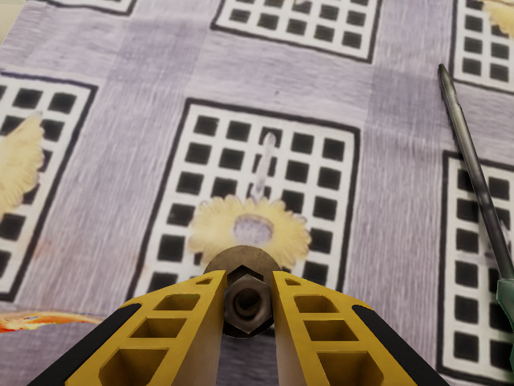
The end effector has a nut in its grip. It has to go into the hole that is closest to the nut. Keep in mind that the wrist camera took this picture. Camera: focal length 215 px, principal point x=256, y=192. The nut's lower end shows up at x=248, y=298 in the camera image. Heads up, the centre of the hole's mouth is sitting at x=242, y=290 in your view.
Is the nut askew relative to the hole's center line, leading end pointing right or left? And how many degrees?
0°
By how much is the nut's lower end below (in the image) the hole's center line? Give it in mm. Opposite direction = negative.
3.0
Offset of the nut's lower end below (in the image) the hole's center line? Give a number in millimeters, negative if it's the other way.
3.0
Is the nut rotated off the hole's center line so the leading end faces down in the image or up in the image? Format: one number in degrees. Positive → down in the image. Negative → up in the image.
7
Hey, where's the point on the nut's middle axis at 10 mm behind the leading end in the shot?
x=247, y=302
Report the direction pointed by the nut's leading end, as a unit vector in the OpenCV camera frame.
[-0.02, 0.32, 0.95]
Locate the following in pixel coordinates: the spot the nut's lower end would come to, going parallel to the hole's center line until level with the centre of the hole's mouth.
x=248, y=297
